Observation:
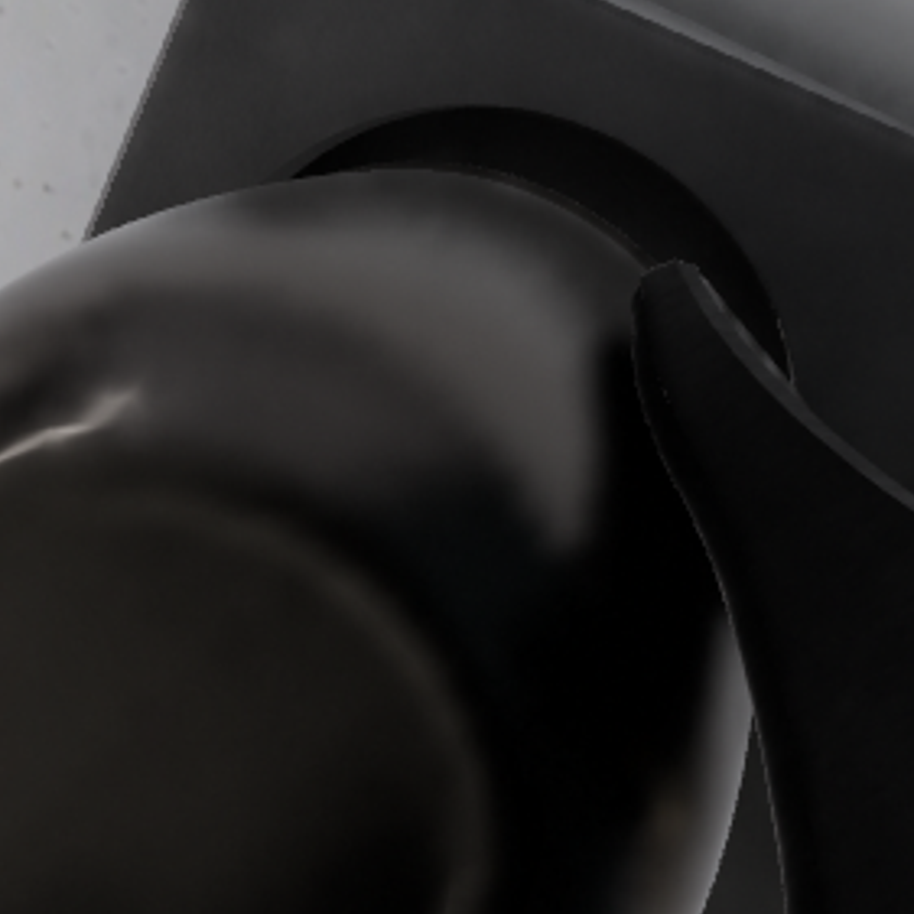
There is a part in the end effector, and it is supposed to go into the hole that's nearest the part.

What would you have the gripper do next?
Tilt the part's back end 4° right and 5° up in the image, pivoting on its leading end. Move the part 3.4 mm right and 4.0 mm up in the image. Then push it straight in.
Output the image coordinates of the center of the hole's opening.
(469, 430)
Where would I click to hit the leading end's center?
(430, 477)
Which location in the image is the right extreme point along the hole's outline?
(799, 438)
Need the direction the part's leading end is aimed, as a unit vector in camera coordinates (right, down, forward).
[0.19, -0.15, 0.97]
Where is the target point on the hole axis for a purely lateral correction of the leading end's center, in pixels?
(461, 441)
